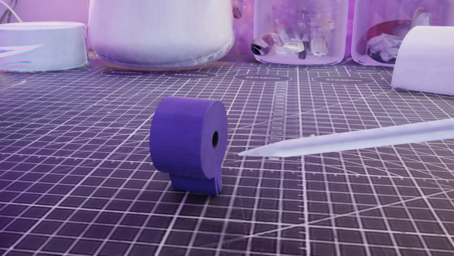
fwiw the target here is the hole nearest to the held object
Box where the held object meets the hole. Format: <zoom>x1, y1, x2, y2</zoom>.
<zoom>170, 110, 300, 240</zoom>
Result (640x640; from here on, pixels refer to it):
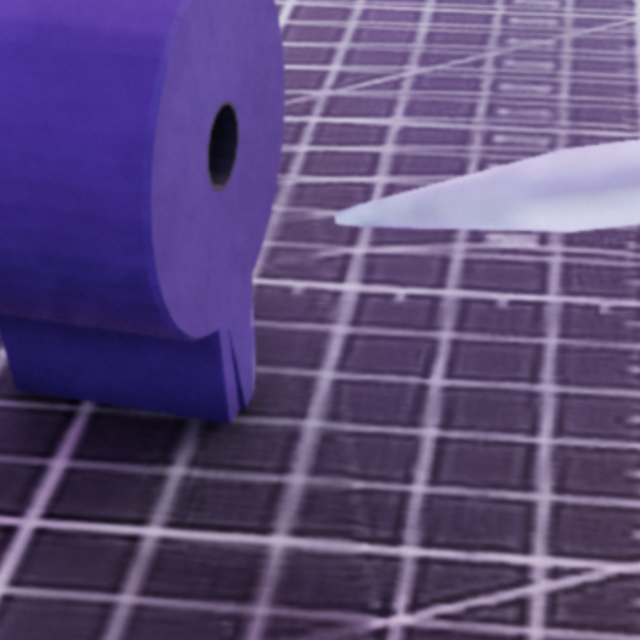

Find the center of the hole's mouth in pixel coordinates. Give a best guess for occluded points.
(223, 146)

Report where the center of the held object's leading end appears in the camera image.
(336, 218)

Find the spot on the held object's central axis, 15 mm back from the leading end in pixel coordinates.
(516, 196)

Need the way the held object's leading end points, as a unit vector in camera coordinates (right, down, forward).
[-0.91, 0.13, 0.39]

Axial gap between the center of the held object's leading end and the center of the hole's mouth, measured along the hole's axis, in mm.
10 mm

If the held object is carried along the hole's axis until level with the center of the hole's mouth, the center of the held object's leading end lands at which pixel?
(213, 203)

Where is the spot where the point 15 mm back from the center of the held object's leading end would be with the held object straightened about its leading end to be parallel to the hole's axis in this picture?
(521, 241)

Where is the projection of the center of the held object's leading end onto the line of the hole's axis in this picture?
(345, 160)

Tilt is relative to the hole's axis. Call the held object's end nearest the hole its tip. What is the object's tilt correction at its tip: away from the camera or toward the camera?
The tip needs 6.2° toward the camera.

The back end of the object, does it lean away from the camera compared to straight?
No

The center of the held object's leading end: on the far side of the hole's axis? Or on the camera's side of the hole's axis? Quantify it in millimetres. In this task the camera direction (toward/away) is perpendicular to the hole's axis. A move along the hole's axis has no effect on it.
Camera's side, 1 mm

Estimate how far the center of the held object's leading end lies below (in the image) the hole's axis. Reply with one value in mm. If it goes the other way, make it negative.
5

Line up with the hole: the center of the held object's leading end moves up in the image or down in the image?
Up

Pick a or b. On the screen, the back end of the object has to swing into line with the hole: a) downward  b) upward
a

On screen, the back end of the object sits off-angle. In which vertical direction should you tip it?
Down
